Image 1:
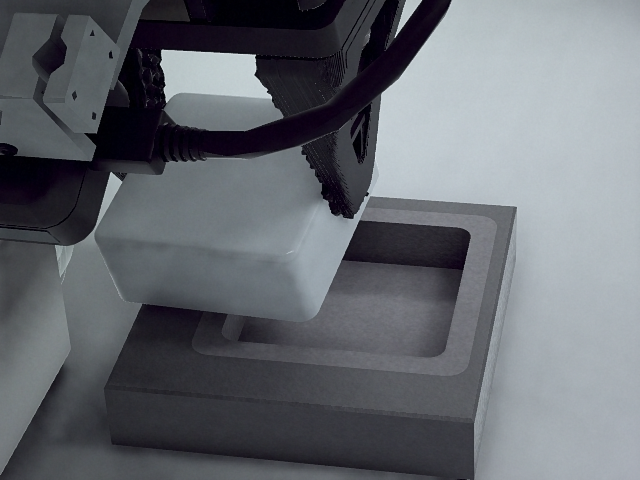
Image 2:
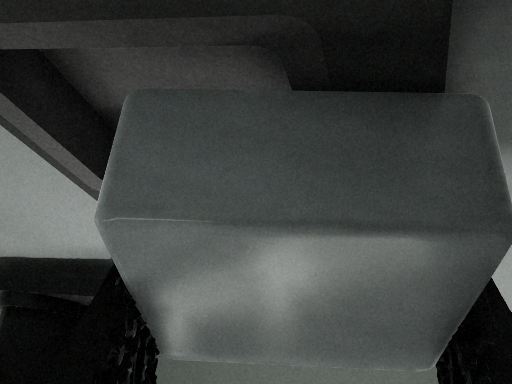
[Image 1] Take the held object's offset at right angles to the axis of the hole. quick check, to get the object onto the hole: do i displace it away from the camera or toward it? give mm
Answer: toward the camera, 12.5 mm

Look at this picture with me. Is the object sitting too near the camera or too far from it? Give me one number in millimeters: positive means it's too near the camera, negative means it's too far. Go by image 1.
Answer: -12.5 mm

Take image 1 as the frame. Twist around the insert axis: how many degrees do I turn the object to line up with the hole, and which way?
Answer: 10°, counterclockwise

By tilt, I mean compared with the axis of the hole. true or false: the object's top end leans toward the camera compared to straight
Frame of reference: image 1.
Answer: true

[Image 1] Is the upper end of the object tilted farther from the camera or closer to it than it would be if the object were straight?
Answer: closer

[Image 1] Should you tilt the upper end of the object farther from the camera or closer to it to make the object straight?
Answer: farther

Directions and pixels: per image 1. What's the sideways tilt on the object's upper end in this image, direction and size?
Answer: Left, 11°

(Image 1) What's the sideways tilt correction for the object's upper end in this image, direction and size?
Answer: Right, 11°

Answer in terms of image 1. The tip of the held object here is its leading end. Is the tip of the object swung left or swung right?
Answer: It's swung right.

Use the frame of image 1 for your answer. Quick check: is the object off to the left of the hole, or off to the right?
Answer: It's off to the left.

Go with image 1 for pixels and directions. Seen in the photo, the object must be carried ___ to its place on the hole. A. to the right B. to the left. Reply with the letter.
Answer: A

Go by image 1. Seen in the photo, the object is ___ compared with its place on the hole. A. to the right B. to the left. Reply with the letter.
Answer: B
